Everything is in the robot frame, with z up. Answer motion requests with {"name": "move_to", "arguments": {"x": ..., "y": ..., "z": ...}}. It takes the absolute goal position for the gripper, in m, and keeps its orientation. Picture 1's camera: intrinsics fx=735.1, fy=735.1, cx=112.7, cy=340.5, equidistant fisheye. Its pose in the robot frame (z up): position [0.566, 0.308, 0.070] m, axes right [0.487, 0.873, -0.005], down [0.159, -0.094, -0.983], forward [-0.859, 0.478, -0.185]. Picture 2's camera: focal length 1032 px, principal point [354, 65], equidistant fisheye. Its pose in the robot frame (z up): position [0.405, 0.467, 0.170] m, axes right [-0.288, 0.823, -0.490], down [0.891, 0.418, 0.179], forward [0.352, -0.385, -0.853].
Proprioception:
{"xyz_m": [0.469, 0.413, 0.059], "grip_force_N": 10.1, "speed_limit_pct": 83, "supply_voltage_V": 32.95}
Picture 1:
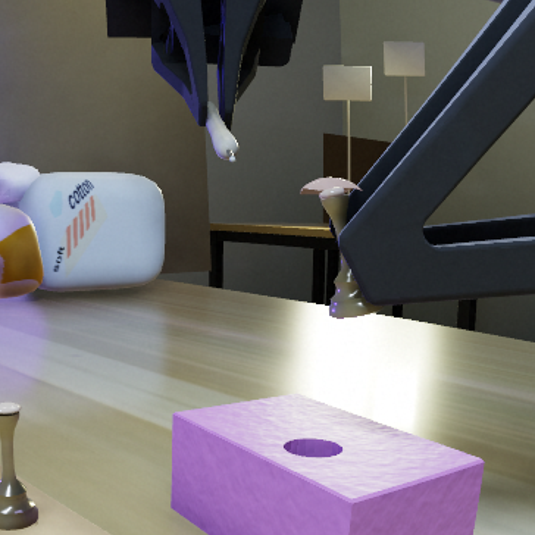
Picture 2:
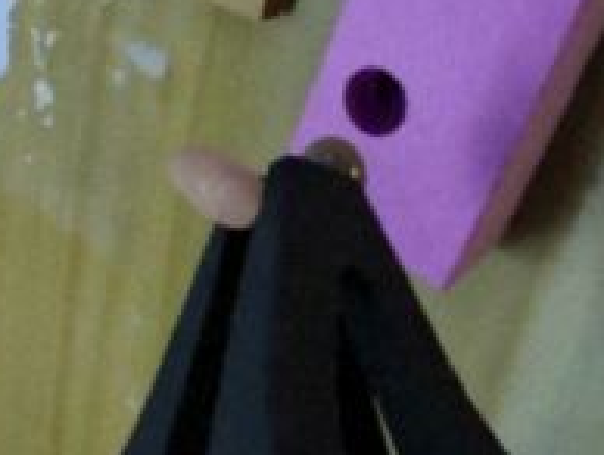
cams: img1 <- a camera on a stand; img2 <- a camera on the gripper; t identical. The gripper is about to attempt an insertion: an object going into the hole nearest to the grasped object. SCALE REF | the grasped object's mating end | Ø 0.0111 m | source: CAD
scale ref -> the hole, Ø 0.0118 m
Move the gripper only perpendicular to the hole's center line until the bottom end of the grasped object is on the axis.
{"name": "move_to", "arguments": {"x": 0.468, "y": 0.404, "z": 0.059}}
